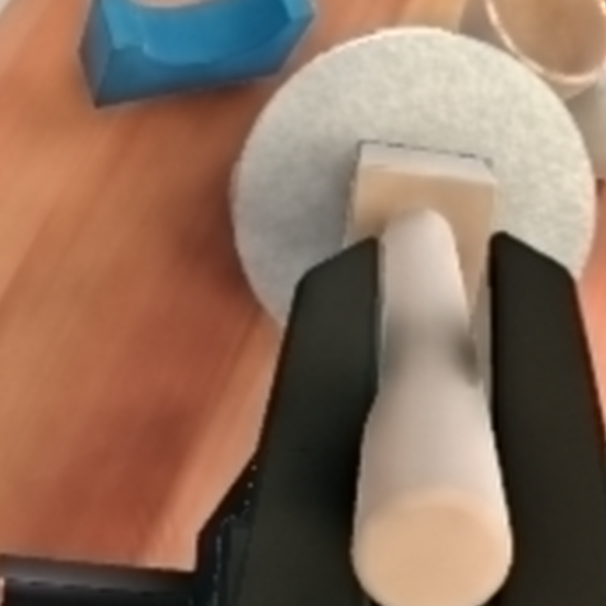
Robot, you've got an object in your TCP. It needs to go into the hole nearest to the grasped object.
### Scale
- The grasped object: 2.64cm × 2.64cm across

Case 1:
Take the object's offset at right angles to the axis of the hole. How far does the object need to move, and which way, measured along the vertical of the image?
1.7 mm toward the bottom
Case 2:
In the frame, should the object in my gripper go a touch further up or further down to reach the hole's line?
down
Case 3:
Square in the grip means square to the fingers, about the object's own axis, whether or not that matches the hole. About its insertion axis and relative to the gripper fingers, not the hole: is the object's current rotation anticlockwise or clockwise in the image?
clockwise
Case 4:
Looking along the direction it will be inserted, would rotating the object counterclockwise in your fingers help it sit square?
Yes
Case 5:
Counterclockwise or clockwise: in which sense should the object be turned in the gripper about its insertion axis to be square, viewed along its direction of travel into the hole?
Counterclockwise
